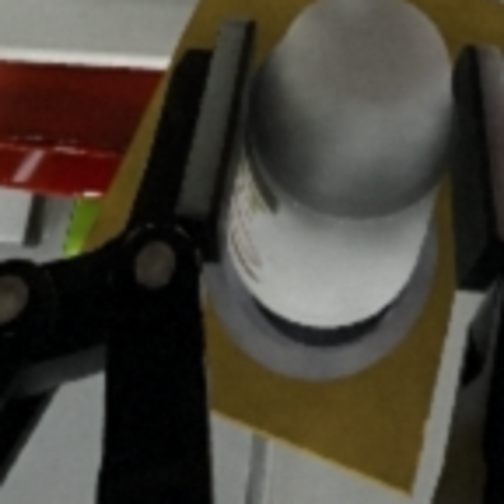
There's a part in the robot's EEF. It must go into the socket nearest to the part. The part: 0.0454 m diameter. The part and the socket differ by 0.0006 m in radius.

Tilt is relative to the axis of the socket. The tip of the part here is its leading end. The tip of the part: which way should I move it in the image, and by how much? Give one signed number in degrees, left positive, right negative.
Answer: -8°
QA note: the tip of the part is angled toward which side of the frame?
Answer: Left
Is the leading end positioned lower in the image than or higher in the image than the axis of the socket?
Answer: Higher
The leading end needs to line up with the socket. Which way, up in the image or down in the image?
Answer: Down
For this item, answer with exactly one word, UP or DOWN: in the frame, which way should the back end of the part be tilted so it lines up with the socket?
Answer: DOWN
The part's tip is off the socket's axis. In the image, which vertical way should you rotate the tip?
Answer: Up
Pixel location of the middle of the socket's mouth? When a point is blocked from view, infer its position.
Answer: (320, 235)
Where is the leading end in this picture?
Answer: (325, 215)
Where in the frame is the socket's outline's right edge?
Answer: (417, 235)
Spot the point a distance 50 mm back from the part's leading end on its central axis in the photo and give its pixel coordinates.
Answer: (355, 105)
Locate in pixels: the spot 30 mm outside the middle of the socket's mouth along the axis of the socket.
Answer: (315, 221)
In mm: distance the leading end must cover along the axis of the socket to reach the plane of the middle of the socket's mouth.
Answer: Can't tell exactly from nearly end-on: probably 2 to 22 mm. A look from the side would settle it.
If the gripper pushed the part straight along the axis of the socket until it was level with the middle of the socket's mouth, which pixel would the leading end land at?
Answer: (326, 219)
